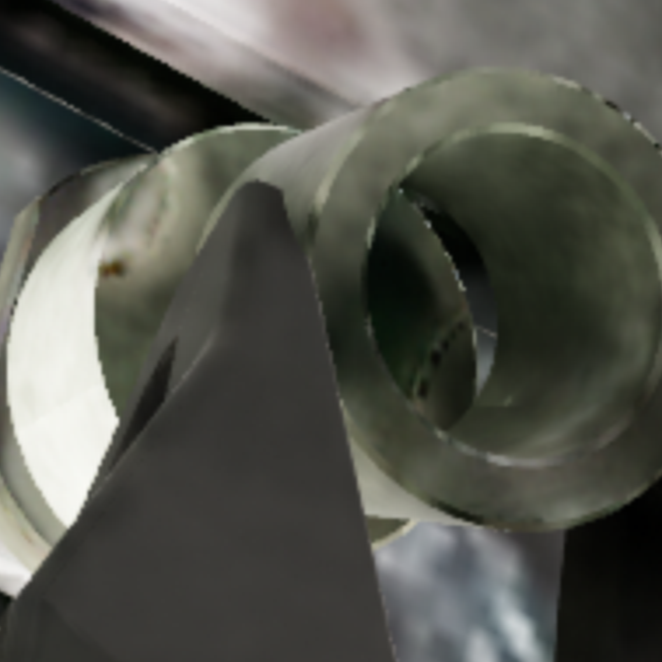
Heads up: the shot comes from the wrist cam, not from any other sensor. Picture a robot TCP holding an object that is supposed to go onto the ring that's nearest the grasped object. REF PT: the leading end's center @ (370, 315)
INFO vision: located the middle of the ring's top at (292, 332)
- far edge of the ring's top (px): (449, 247)
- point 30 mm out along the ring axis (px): (466, 235)
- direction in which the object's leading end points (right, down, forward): [-0.25, 0.27, 0.93]
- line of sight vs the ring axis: 32°
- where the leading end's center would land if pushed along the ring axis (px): (333, 334)
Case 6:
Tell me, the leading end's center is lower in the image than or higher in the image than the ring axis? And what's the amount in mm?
lower, 2 mm
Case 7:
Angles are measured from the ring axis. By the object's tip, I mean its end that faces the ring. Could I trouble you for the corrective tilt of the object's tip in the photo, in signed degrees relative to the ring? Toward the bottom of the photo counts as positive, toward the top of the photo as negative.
+6°
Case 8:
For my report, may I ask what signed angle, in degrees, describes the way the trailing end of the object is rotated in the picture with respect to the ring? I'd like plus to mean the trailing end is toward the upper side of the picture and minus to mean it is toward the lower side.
-6°
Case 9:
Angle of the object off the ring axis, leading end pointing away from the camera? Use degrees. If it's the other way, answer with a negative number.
15
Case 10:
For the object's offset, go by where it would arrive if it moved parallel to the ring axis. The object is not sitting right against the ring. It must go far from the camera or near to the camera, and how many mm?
Near to the camera, by 4 mm.
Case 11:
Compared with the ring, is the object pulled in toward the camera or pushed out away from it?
Pushed out
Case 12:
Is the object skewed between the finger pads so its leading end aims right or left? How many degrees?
0°
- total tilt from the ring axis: 16°
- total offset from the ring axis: 4 mm
